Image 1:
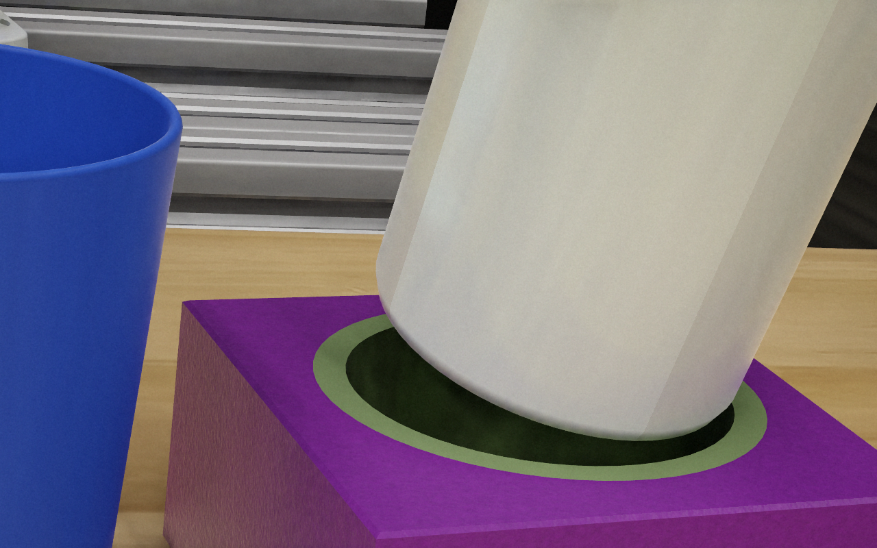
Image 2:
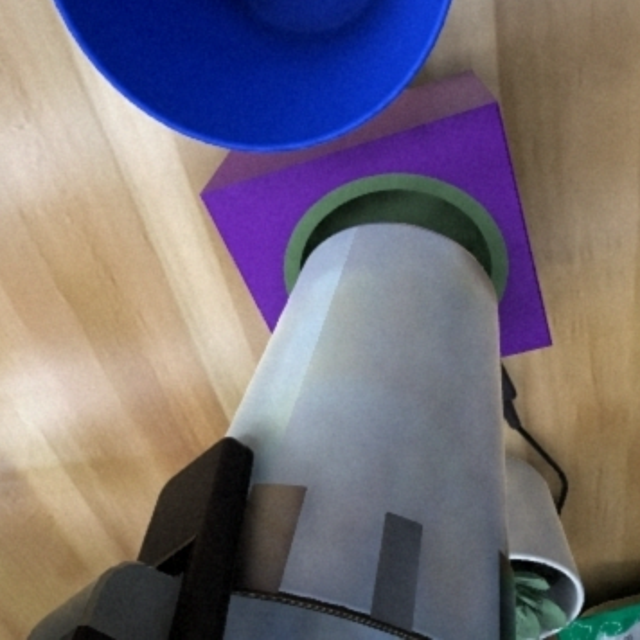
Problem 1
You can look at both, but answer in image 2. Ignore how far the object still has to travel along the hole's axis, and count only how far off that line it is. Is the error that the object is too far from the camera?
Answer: Yes

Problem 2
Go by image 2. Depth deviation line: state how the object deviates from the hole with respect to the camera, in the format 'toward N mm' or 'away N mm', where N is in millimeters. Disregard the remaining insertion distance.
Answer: away 1 mm

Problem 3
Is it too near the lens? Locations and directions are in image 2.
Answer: No

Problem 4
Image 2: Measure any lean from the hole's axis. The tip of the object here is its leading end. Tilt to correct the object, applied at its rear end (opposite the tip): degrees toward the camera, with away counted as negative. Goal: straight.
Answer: 9.8°

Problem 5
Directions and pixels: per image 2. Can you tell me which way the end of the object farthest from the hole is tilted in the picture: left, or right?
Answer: Left

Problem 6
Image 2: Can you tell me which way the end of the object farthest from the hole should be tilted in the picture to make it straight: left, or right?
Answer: Right

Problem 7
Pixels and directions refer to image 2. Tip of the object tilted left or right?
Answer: Right
